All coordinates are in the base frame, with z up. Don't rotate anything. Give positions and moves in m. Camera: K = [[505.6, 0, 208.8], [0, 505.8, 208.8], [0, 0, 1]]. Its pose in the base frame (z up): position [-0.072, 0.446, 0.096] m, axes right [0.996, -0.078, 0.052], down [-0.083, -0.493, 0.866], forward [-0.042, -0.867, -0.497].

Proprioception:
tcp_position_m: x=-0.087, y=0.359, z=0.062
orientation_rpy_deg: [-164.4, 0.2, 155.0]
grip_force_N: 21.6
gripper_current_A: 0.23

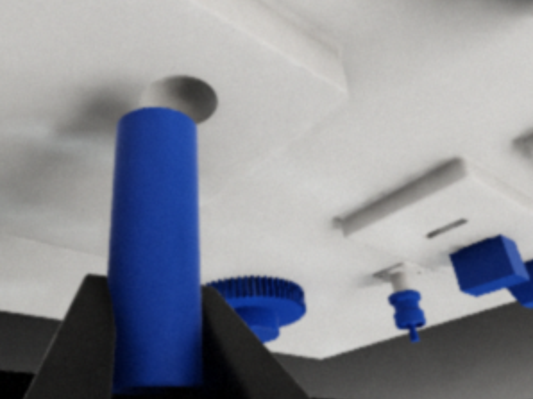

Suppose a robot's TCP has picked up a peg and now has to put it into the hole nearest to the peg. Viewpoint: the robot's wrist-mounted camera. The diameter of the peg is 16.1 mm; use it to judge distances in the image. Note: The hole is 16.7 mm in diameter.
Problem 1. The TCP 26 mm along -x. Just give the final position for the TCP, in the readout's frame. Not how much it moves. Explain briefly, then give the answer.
Now at x=-0.087, y=0.359, z=0.062
Move by x=-0.026, y=0.000, z=0.000
x: -0.087 - 0.026 = -0.113
y: 0.359 + 0.000 = 0.359
z: 0.062 + 0.000 = 0.062
So: x=-0.113, y=0.359, z=0.062
